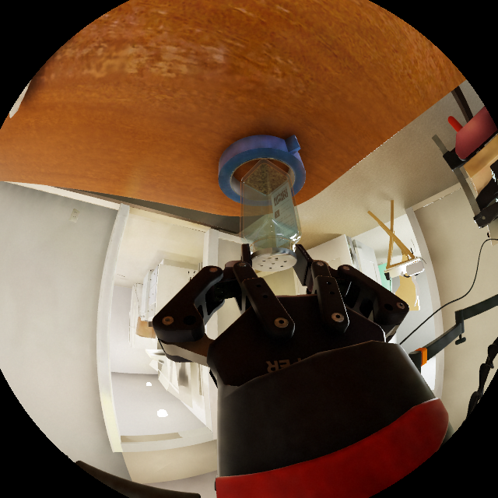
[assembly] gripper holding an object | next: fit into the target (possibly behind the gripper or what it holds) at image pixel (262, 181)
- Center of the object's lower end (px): (265, 176)
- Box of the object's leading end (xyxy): [239, 156, 291, 194]
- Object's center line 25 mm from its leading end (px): (266, 192)
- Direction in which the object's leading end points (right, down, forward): [-0.01, -0.89, 0.46]
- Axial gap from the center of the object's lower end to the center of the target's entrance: 0.8 cm
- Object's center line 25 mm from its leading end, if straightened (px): (267, 193)
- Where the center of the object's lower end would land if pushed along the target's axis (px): (264, 171)
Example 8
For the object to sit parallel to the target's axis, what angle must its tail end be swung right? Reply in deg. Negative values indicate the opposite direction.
+1
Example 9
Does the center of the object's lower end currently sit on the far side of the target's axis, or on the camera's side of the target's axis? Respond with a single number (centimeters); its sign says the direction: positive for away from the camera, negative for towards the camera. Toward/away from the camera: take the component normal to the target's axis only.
-1.7
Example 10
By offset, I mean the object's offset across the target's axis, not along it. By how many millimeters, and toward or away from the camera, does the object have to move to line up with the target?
17 mm away from the camera.
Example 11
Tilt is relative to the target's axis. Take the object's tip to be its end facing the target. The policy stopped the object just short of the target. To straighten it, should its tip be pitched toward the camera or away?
Its tip should be pitched toward the camera.
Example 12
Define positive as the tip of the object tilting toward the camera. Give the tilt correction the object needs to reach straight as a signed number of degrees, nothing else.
5
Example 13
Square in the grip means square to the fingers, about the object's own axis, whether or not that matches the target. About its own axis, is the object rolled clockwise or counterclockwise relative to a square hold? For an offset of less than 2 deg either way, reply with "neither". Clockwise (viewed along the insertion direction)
Clockwise
